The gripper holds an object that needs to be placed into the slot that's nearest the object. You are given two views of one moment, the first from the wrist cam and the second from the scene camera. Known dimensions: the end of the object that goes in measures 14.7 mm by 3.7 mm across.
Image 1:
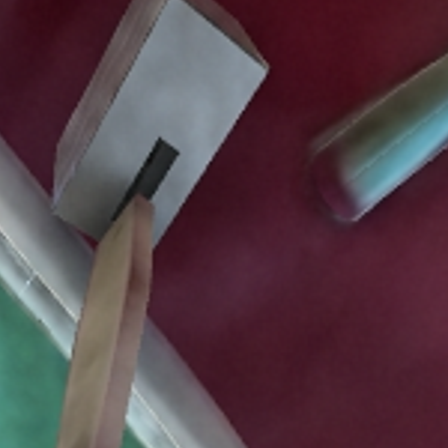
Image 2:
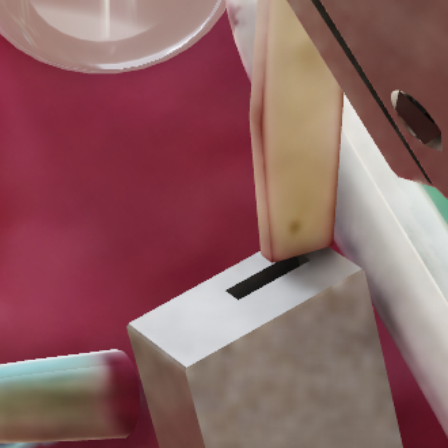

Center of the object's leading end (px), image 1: [125, 224]
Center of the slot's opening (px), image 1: [144, 186]
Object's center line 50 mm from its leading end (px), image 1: [90, 421]
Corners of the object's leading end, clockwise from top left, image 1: [137, 191], [154, 204], [113, 256], [97, 244]
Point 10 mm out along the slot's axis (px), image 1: [147, 207]
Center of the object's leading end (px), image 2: [296, 251]
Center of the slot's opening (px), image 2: [267, 275]
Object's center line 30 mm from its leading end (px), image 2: [299, 92]
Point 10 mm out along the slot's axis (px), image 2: [256, 228]
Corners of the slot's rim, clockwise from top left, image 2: [224, 290], [296, 250], [310, 260], [238, 300]
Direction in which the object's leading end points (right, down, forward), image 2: [0.00, 0.92, 0.40]
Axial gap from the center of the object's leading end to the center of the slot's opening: 1 mm
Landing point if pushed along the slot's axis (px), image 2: [298, 257]
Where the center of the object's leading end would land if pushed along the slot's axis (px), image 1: [124, 222]
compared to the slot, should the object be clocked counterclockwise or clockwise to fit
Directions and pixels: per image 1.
counterclockwise
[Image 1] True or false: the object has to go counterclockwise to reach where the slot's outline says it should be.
True.
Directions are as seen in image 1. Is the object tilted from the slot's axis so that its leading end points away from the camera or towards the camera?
Towards
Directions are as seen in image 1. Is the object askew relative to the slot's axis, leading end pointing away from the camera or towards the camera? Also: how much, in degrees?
Towards, 10°
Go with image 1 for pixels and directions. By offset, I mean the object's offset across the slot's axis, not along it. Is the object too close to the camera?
No.
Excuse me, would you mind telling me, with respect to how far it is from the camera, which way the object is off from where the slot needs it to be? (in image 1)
Too far from the camera
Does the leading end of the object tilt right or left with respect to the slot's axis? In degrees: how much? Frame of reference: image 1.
Right, 9°
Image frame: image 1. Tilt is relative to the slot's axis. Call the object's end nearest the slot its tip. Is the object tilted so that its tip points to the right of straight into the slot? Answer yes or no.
yes
